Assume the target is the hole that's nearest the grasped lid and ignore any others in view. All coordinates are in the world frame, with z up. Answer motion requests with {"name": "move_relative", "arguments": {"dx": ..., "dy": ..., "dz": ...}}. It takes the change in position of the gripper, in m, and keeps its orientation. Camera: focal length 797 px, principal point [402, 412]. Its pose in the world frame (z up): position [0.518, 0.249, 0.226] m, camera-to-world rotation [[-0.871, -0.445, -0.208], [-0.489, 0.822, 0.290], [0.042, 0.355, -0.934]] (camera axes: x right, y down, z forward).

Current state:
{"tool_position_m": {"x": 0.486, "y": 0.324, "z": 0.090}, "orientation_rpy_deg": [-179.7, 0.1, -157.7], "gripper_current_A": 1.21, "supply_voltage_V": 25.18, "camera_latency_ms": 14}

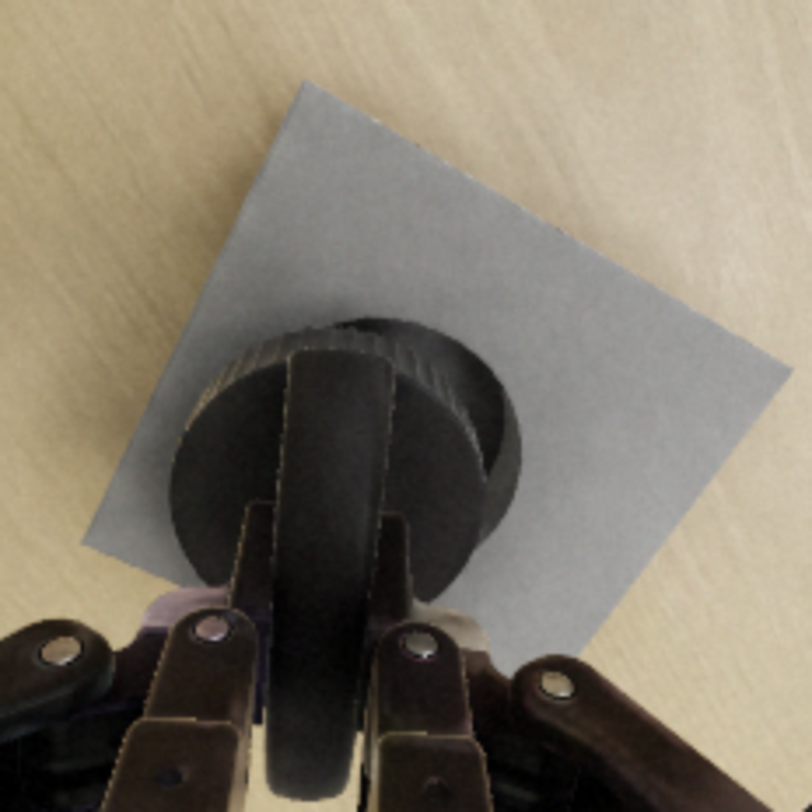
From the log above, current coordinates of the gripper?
{"x": 0.486, "y": 0.324, "z": 0.090}
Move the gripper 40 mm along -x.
{"name": "move_relative", "arguments": {"dx": -0.040, "dy": 0.000, "dz": 0.000}}
